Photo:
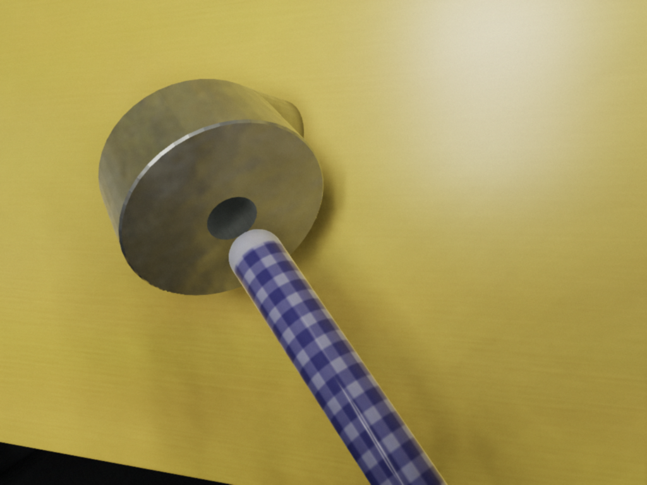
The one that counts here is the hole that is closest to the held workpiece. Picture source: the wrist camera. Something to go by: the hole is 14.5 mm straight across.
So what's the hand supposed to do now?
Swing the held workpiece's back end 9° nearer to the camera, pivoting on its leading end. Move the held workpiece 3.6 mm further from the camera. Then guide it straight in.

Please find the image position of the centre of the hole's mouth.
(232, 218)

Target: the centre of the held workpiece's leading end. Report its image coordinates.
(245, 238)

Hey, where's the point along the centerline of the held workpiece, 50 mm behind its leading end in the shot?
(356, 410)

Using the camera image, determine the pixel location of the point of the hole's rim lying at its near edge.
(221, 201)

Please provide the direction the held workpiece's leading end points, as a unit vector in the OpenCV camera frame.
[-0.53, -0.70, 0.48]

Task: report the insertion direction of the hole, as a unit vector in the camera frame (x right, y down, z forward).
[-0.50, -0.62, 0.61]

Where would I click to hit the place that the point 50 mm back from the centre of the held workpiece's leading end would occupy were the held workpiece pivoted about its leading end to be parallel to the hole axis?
(350, 401)

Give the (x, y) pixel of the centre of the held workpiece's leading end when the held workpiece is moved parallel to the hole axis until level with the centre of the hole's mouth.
(227, 210)
